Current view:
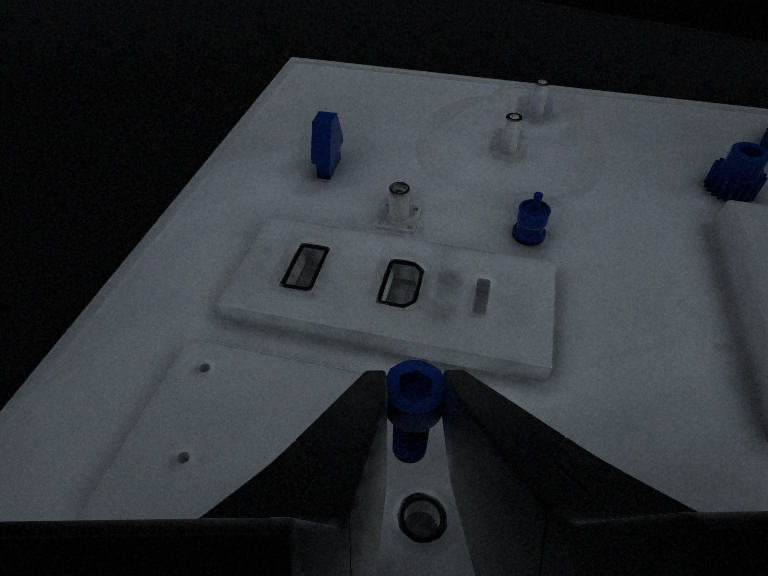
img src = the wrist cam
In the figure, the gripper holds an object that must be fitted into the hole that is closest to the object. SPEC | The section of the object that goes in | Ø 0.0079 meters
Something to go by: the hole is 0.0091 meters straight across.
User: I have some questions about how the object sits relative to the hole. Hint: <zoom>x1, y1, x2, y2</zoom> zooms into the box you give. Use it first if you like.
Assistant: <zoom>300, 336, 540, 576</zoom>
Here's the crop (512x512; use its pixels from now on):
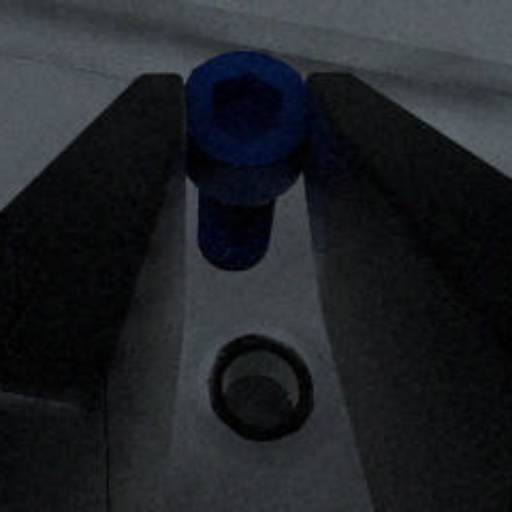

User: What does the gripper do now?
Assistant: Move the object 0.005 m to the right and 0.007 m nearer to the camera. Then push it straight in.

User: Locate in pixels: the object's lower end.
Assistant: (233, 238)

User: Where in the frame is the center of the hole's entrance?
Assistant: (260, 386)

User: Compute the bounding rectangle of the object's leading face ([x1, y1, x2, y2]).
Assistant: [197, 204, 269, 273]

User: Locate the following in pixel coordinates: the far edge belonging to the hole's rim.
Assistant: (264, 348)

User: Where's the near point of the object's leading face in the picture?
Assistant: (229, 273)

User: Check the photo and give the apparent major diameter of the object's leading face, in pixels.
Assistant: 73 px

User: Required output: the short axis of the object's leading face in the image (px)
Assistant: 68 px

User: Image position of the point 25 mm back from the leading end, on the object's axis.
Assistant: (244, 121)

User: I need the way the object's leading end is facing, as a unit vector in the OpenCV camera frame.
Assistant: [-0.01, 0.66, 0.75]

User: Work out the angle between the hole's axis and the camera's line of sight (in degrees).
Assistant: 20°

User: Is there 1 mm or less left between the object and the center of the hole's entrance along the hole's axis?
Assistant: no

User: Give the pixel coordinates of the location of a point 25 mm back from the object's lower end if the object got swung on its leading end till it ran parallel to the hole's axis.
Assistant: (242, 114)

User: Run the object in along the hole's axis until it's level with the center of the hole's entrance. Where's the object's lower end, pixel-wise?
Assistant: (226, 327)

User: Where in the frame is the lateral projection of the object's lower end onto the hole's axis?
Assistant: (272, 302)

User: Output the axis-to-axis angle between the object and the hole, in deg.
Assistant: 2°

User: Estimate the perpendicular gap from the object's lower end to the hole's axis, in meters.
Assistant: 0.008 m
